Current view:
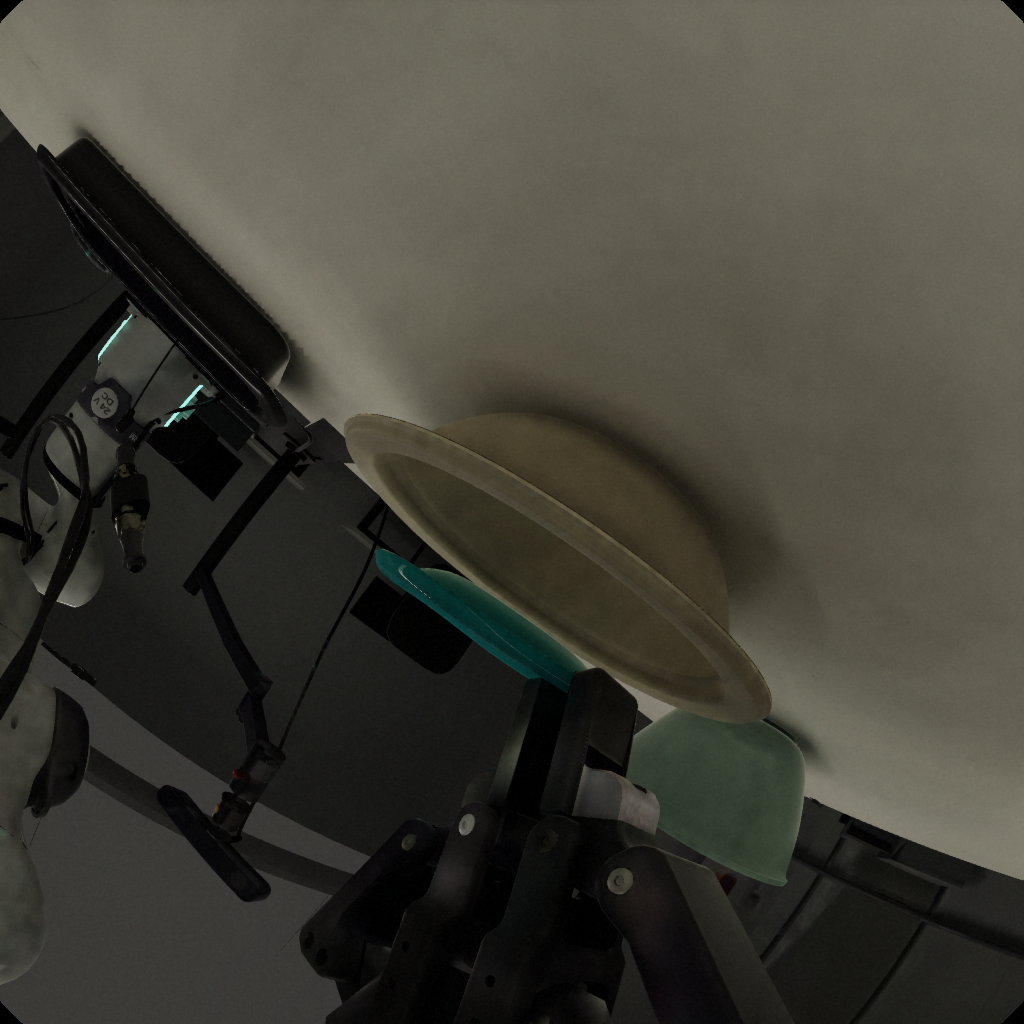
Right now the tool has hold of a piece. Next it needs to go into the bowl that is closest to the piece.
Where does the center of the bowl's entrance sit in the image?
(532, 594)
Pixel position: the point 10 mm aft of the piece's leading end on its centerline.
(499, 645)
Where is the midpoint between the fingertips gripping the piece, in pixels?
(585, 689)
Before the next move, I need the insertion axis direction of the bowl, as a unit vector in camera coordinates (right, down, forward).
[0.58, -0.77, 0.27]
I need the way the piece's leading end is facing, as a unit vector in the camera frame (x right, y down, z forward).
[0.58, -0.77, 0.27]
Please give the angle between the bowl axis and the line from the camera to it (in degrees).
81°
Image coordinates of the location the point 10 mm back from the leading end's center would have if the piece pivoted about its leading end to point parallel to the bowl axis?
(499, 645)
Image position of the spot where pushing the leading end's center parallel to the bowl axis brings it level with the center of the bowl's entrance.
(532, 599)
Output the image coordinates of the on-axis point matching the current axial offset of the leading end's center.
(515, 617)
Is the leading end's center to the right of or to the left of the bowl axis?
right
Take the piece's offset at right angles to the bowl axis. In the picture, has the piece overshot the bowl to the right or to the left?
It has overshot to the right.
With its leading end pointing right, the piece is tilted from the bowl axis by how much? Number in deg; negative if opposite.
0
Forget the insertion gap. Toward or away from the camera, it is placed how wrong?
Too far away from the camera
